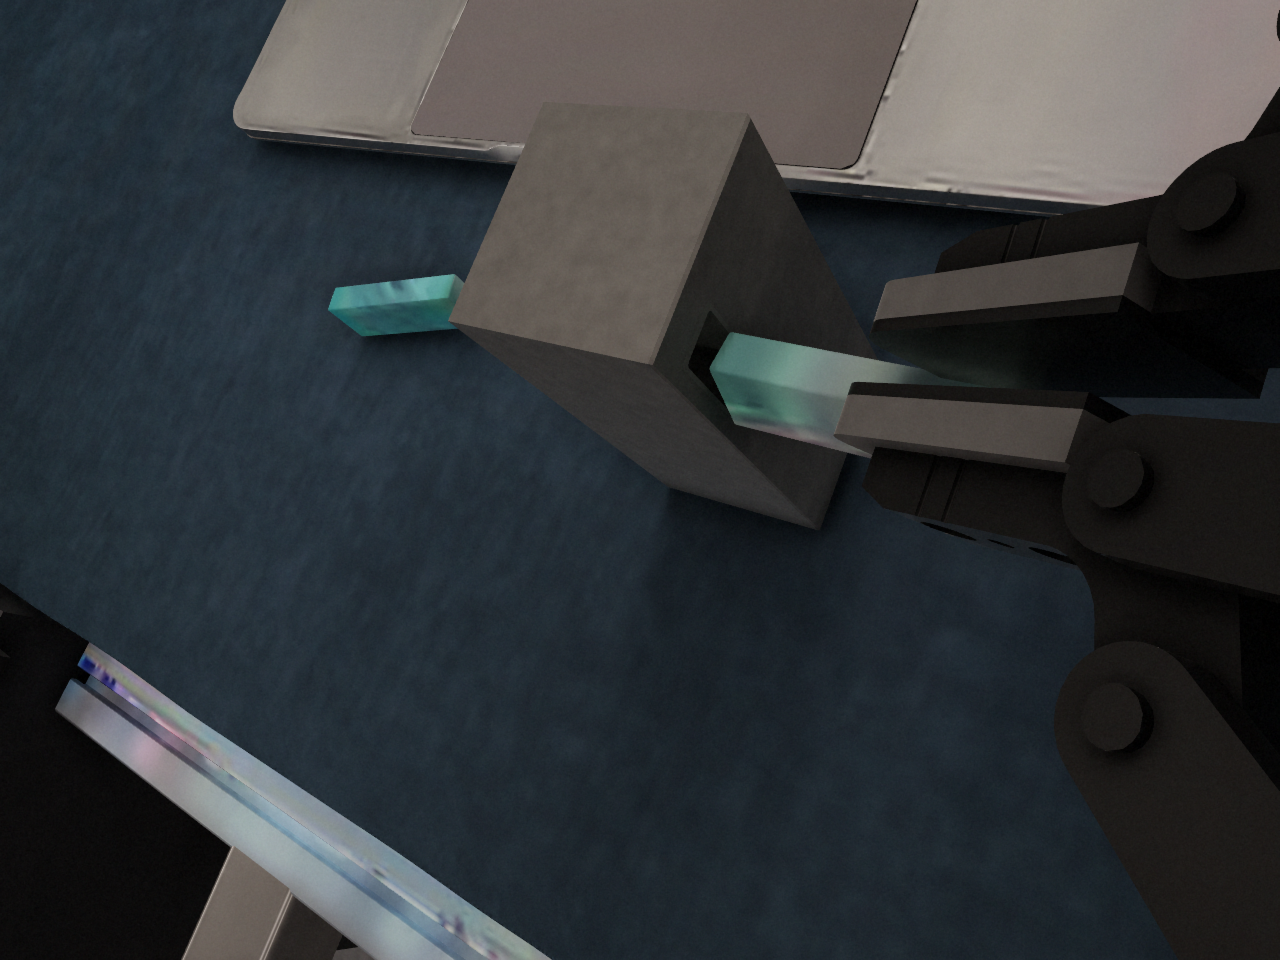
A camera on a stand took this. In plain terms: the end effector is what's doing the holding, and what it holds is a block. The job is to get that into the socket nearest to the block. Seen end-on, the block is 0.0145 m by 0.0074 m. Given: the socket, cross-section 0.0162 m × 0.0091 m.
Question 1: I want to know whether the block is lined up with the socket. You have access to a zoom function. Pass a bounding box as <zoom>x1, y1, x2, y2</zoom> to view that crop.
<zoom>650, 270, 880, 500</zoom>
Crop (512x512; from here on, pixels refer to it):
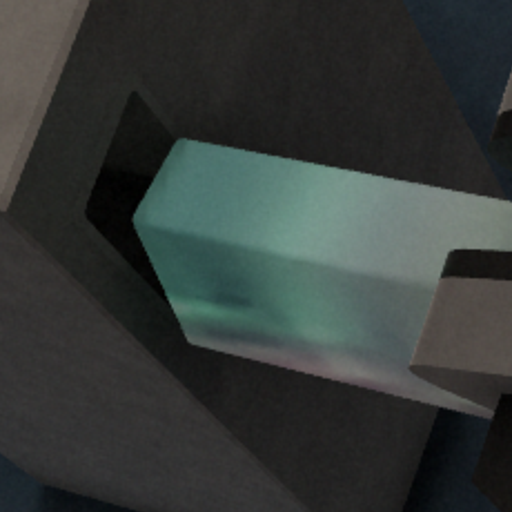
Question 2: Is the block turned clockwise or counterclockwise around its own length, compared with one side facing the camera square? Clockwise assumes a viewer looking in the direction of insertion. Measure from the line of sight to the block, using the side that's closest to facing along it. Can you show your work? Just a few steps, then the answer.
Across its leading end, its midline runs from [157, 285] to [205, 201]
Square to the camera, that would run from [169, 295] to [193, 189]
So it's rolled about 32° clockwise
=> Clockwise
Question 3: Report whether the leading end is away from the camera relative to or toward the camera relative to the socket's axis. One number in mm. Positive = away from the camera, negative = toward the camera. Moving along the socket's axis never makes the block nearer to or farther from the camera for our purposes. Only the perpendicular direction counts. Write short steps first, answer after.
Leading end at [181, 242], socket at [153, 202]
Gap along the axis ≈ 0.8 mm
Pushed straight in, it lands at [170, 240]
Its miss has a component of 25.2 px away from the camera
Scale that way ≈ 6.73 px/mm
Offset = 25.2 / 6.73 = 3.7 mm
=> +3.7
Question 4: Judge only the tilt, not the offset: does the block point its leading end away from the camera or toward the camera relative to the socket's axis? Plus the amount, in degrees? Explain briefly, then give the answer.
Leading end at [181, 242]
10 mm back along its center line: [311, 271]
If it were straight, that would be at [313, 271]
The difference has a component of 1.7 px toward the camera
At about 5.97 px/mm, that's 1.7 / 5.97 = 0.3 mm
Its tail end leans asin(0.3 / 10) = 2° that way, so its leading end points away from the camera
=> Away, 2°
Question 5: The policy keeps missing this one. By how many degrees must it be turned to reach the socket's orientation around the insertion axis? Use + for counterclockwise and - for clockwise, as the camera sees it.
14°
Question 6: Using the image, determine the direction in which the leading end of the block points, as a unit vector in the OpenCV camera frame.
[-0.81, -0.25, 0.53]
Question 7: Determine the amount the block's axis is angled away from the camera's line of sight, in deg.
62°
